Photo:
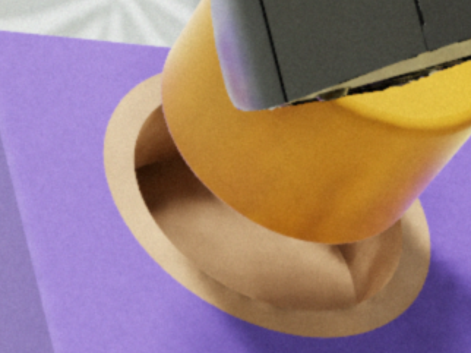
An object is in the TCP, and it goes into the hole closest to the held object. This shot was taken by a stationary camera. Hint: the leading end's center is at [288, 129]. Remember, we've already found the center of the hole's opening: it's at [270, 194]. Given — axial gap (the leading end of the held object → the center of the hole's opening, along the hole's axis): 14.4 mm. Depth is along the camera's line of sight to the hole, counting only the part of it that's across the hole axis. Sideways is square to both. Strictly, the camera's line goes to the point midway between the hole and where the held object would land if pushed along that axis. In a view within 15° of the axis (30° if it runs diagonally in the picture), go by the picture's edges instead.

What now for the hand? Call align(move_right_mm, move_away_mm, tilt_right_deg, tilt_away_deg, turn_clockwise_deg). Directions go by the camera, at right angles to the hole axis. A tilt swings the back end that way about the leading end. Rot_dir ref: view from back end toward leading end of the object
align(3.5, -2.3, -4, 4, 0)
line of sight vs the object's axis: 47°
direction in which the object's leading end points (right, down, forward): [-0.41, 0.56, 0.72]
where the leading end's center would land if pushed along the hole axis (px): [259, 178]
